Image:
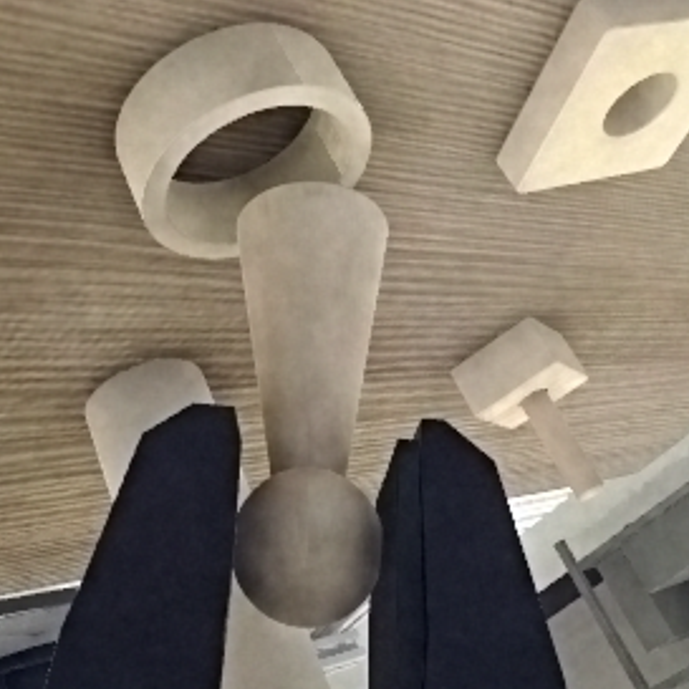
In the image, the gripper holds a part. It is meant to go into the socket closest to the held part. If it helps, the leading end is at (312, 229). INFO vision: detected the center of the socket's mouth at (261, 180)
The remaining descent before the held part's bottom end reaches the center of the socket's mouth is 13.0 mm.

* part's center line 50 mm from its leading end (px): (307, 530)
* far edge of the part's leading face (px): (329, 273)
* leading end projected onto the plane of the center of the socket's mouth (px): (281, 172)
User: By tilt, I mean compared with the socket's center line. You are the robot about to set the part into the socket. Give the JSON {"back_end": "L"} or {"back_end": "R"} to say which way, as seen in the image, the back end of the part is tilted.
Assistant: {"back_end": "L"}
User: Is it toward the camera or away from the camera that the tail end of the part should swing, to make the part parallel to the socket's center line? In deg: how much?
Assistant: away, 9 degrees
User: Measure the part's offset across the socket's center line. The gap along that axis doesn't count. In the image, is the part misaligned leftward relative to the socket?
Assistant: No
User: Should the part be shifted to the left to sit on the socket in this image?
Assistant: Yes
